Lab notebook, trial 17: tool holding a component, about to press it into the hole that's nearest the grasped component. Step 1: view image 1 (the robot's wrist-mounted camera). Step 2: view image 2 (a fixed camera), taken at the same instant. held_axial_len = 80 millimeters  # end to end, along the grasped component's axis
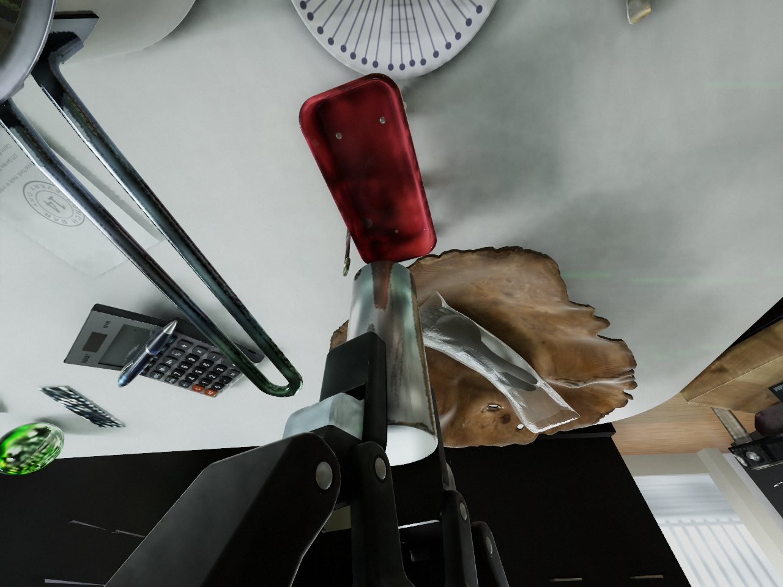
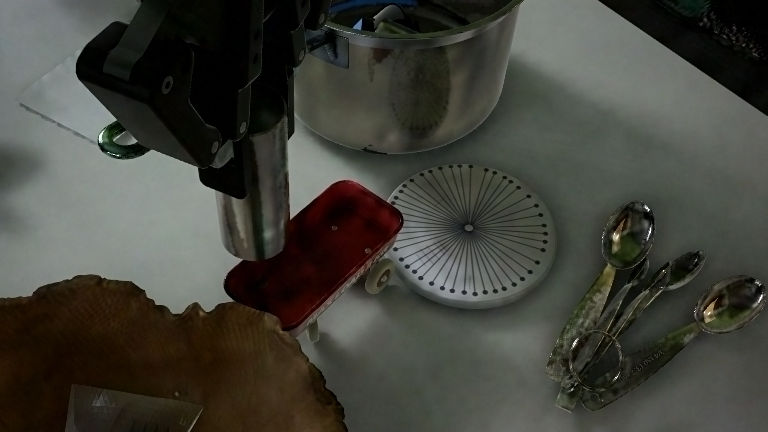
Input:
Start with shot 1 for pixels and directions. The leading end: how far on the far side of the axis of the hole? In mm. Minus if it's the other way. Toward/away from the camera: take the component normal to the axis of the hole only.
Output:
33.3
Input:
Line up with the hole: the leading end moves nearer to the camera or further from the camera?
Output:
Nearer
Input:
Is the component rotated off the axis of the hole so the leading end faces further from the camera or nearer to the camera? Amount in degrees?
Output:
Further, 2°
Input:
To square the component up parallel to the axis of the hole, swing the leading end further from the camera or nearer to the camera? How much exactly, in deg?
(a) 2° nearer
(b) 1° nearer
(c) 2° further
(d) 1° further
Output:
a
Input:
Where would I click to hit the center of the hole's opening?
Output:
(377, 191)
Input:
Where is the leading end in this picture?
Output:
(383, 285)
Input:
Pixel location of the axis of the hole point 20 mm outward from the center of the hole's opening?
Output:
(376, 209)
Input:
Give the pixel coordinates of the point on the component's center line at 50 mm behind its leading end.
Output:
(385, 367)
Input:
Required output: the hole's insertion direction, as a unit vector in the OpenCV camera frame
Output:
[-0.02, -0.68, 0.73]
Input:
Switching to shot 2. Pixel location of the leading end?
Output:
(255, 233)
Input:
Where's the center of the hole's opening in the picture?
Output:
(316, 249)
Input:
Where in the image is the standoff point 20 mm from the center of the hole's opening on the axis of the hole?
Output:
(315, 225)
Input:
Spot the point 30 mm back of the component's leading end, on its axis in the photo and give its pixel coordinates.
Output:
(252, 191)
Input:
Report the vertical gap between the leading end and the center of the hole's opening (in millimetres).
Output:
38.1 mm
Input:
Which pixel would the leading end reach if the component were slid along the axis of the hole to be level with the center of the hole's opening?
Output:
(261, 280)
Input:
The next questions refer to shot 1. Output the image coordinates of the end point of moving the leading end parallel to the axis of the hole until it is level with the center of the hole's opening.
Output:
(383, 244)
